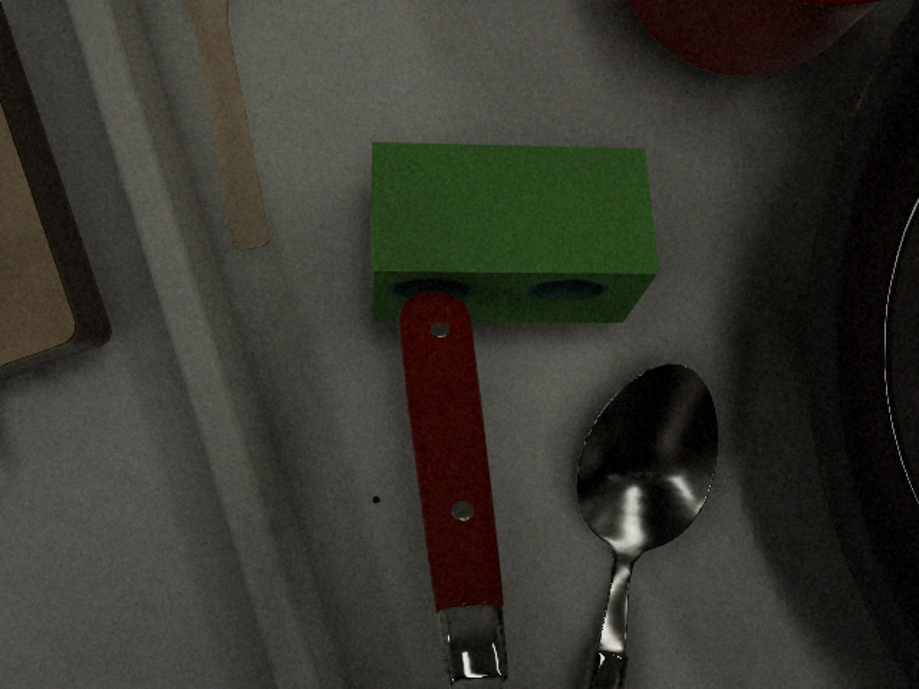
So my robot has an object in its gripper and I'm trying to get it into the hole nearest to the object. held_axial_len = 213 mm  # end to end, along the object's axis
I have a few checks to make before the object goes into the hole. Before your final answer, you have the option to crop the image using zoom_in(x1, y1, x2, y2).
zoom_in(200, 150, 560, 510)
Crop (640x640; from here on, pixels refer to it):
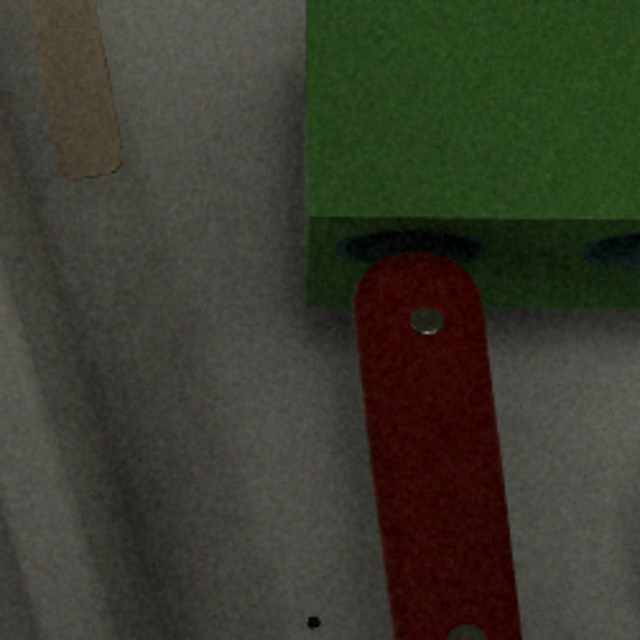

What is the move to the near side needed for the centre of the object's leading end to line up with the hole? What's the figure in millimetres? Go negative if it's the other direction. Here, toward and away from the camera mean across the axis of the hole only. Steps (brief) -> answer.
Leading end at (411, 259), hole at (411, 249)
Gap along the axis ≈ 3.3 mm
Pushed straight in, it lands at (410, 238)
Its miss has a component of 10.6 px to the near side
Scale that way ≈ 2.7 px/mm
Offset = 10.6 / 2.7 = 3.9 mm
Final answer: -3.9

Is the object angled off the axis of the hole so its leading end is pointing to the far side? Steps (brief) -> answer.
If it were straight, the object would be seen about 67° from end-on
It's seen about 48° from end-on
Its back end leans 67 - 48 = 19° to the near side, so its leading end points to the far side
Final answer: yes

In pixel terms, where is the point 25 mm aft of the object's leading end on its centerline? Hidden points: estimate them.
(427, 392)

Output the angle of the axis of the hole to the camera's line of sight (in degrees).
66

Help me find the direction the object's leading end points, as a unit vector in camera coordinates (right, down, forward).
[-0.11, -0.77, 0.63]

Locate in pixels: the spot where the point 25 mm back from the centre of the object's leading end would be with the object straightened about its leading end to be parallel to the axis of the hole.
(415, 420)

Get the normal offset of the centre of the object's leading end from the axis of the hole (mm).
3.9
